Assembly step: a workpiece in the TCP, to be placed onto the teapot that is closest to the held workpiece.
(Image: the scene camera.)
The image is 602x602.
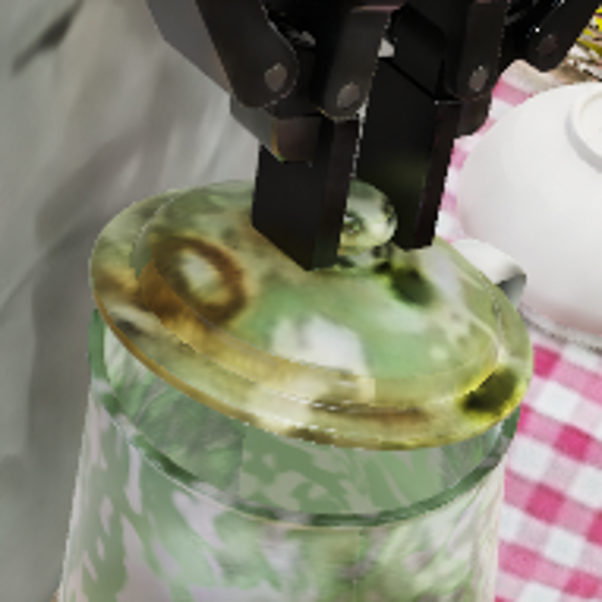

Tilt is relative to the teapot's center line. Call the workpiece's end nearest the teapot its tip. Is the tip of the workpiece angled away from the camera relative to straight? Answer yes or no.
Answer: no
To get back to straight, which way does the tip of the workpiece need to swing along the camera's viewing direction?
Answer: Away from the camera
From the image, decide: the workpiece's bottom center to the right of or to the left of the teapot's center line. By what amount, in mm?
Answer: Right, 0.2 mm
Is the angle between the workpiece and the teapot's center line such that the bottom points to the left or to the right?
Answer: Left
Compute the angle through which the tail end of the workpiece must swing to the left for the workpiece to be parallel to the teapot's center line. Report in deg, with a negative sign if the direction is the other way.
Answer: 4
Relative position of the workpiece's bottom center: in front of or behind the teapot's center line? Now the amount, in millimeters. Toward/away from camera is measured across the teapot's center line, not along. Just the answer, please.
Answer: In front, 0.2 mm
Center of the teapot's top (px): (313, 362)
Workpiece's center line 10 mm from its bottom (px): (327, 282)
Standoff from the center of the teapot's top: 15.5 mm
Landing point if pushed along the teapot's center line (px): (314, 363)
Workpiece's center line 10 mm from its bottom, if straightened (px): (323, 287)
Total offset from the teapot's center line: 0.3 mm
